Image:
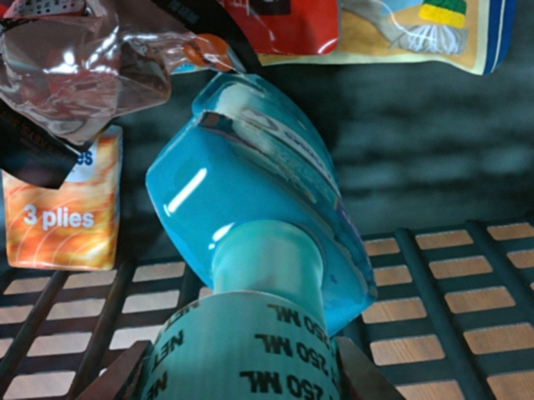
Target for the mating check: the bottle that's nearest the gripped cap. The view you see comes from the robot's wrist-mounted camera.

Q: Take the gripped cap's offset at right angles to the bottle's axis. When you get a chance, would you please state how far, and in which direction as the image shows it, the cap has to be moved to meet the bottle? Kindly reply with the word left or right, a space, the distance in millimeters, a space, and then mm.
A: right 4.6 mm
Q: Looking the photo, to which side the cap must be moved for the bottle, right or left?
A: Right
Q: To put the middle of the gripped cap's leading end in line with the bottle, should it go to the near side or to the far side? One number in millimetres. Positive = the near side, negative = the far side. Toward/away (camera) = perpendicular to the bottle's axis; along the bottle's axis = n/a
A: -1.6
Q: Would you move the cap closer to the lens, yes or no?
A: No
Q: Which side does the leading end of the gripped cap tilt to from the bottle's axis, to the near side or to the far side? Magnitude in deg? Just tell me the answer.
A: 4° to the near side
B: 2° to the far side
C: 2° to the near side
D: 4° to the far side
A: A
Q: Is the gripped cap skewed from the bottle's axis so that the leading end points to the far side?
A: No
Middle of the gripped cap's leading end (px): x=243, y=358
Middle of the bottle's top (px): x=267, y=346
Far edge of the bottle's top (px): x=265, y=393
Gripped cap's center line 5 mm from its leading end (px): x=242, y=379
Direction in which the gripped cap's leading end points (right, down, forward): [-0.02, -0.45, 0.89]
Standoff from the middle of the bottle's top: 5.6 mm
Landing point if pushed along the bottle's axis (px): x=244, y=339
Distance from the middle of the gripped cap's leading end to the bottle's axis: 4.8 mm
